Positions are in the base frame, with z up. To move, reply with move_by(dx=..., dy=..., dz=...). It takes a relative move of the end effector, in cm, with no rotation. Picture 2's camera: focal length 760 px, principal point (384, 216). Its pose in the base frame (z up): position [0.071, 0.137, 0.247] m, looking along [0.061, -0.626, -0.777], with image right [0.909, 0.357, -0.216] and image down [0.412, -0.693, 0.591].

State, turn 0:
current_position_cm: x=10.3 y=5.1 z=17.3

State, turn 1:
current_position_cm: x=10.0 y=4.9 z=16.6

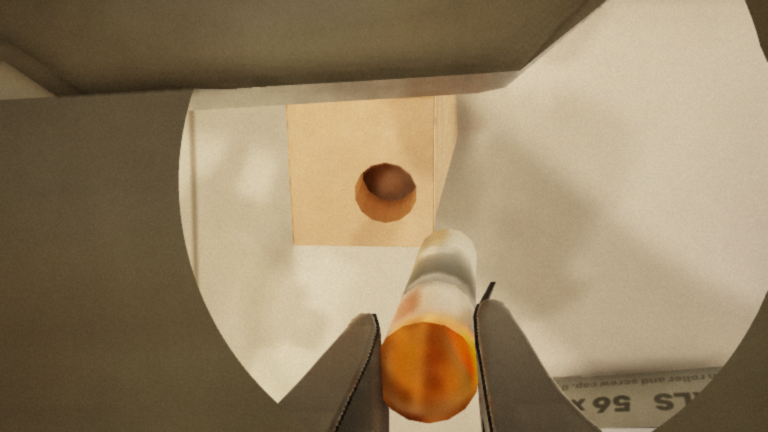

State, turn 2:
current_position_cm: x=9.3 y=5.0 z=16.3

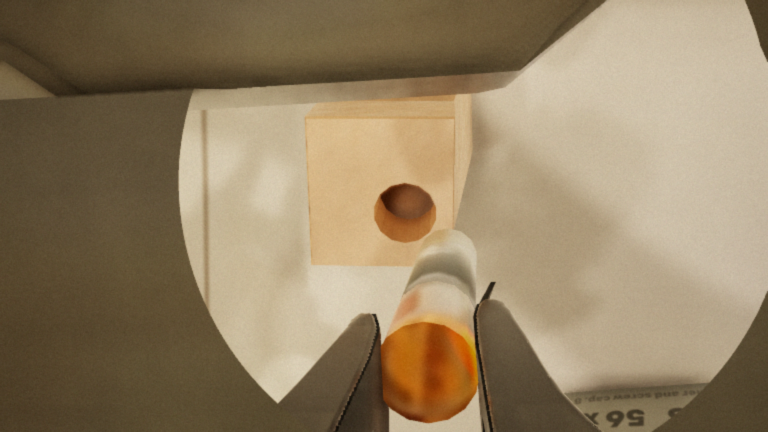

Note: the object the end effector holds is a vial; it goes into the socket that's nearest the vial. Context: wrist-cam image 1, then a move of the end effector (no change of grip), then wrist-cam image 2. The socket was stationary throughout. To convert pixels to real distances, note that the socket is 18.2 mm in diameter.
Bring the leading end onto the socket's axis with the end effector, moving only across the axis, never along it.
move_by(dx=-1.2, dy=-0.3, dz=0.1)

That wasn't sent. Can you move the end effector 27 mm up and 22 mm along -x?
move_by(dx=-2.2, dy=0.0, dz=2.7)

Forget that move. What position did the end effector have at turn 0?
x=10.3 y=5.1 z=17.3
